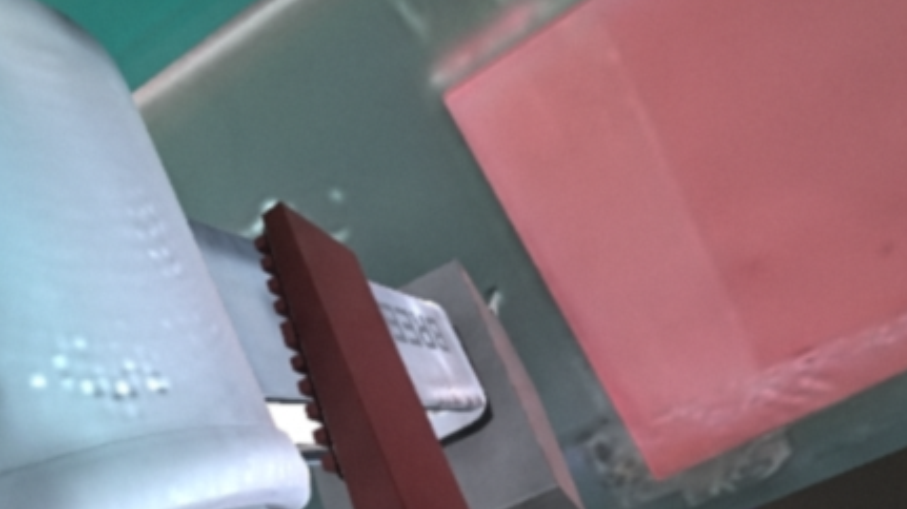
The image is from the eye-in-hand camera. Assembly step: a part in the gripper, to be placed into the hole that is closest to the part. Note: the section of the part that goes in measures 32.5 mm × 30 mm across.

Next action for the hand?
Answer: Tilt the part's back end 4° to the right and 16° toward the top of the picture, pivoting on its leading end. Move the part 2.1 mm to the left and 0.9 mm toward the top of the picture. Then slide it straight in.
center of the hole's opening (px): [421, 393]
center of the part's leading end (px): [413, 380]
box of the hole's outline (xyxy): [352, 315, 498, 472]
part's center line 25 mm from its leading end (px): [369, 375]
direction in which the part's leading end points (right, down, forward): [0.48, 0.01, 0.88]
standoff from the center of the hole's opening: 11.4 mm
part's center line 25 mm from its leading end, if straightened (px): [375, 343]
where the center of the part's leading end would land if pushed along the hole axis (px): [428, 395]
